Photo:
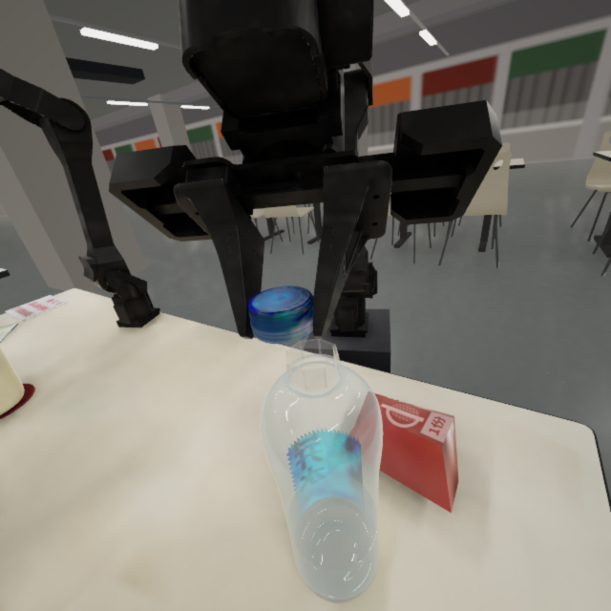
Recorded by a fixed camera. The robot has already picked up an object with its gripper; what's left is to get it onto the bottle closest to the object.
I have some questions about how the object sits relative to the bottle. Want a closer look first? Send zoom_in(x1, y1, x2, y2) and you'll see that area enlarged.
zoom_in(240, 270, 420, 450)
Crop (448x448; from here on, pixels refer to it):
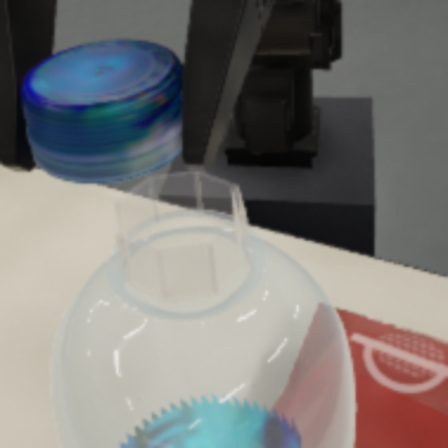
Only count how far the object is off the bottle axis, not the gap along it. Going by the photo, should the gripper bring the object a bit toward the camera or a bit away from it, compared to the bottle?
A bit toward the camera, 10 mm.
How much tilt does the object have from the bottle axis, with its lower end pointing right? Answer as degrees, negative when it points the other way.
0
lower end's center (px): (112, 139)
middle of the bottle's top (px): (177, 208)
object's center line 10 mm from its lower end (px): (105, 95)
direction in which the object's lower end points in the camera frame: [0.12, 0.89, 0.45]
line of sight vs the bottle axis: 54°
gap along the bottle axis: 12 mm
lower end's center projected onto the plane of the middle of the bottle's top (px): (120, 189)
